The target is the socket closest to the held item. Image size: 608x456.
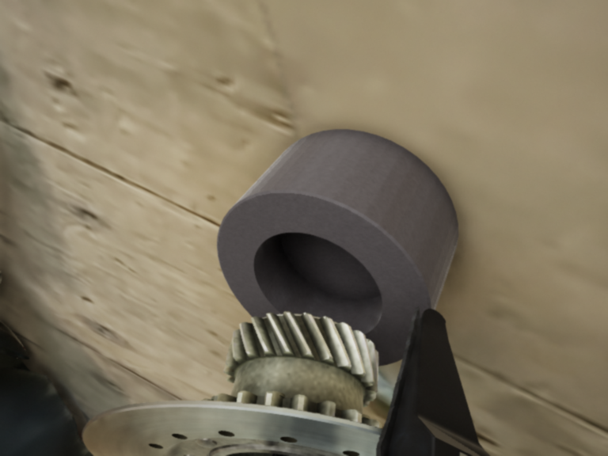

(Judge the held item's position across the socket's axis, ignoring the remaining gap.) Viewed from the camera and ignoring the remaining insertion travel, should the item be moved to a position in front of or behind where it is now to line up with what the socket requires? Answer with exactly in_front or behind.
in_front
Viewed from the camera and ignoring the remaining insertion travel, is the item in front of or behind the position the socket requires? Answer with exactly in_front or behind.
behind
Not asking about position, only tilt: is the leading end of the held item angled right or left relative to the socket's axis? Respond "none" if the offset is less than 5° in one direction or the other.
Left
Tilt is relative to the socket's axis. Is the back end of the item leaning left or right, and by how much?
Right, 19°
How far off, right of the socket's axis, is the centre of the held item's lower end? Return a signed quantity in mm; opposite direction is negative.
7
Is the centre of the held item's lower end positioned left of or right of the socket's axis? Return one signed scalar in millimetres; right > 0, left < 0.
7
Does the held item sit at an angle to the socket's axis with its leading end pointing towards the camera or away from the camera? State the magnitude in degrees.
Towards, 5°
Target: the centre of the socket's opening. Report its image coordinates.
[315, 288]
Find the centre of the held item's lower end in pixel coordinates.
[305, 345]
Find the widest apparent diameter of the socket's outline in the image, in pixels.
141 px
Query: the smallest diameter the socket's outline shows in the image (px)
89 px
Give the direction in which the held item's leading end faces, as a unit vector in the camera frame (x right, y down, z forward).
[0.14, -0.76, 0.63]
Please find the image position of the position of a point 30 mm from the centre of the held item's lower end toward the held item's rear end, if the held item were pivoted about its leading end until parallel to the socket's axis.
[261, 424]
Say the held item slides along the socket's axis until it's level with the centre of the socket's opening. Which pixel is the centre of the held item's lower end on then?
[327, 304]
